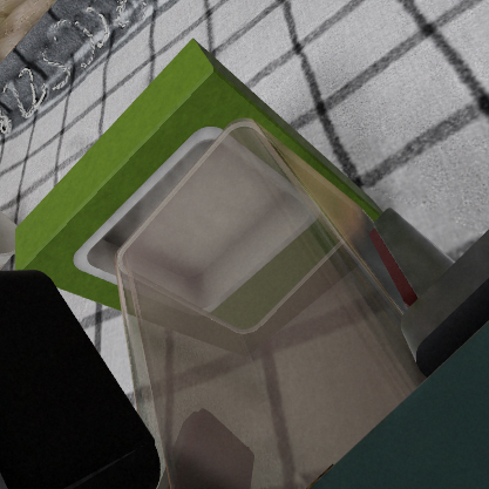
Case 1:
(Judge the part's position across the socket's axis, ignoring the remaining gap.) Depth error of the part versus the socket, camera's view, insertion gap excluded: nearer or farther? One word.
nearer
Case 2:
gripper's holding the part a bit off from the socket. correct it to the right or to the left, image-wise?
to the left
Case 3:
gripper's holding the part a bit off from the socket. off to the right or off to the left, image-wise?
to the right
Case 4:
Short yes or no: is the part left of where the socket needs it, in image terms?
No
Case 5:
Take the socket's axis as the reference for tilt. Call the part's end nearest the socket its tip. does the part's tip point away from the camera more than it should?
yes
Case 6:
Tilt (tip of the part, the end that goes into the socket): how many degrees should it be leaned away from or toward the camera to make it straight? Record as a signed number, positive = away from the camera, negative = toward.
-11°
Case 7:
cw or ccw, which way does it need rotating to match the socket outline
cw
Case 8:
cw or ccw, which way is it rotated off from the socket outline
ccw
